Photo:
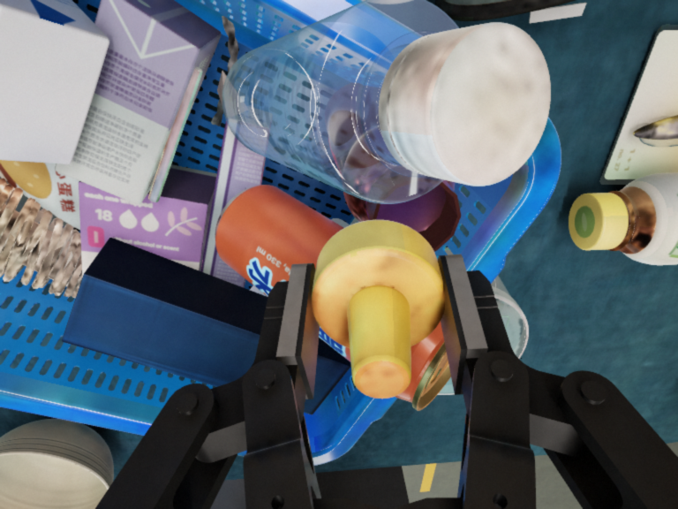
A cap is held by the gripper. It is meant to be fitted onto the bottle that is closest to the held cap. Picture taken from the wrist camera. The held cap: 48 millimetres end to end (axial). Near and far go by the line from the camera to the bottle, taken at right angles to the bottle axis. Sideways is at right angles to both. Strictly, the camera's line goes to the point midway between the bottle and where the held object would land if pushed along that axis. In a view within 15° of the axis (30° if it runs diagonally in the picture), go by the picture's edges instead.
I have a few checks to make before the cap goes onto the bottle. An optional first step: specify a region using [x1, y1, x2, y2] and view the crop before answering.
[140, 80, 510, 450]
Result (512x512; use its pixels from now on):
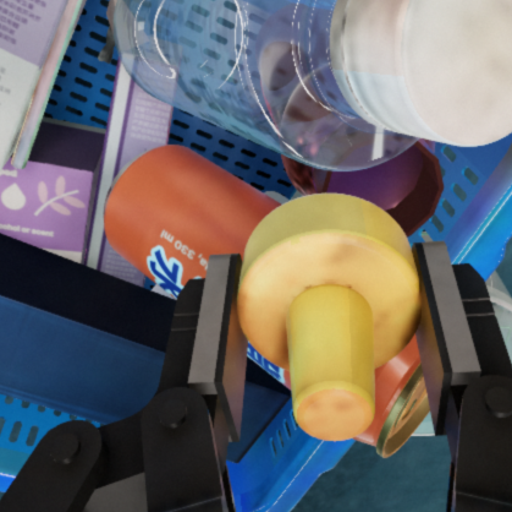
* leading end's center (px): (326, 264)
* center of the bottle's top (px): (382, 193)
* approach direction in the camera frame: [-0.08, -0.54, 0.84]
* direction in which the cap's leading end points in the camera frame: [0.04, -0.53, 0.84]
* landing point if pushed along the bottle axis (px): (312, 209)
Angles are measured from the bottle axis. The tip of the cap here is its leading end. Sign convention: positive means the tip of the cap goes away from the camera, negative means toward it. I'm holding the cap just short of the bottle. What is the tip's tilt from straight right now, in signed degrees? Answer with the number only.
3.0
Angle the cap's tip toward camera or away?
toward
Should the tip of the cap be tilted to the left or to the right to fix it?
The tip should be tilted to the left.
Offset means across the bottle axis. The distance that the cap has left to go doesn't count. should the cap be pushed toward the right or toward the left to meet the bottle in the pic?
toward the right
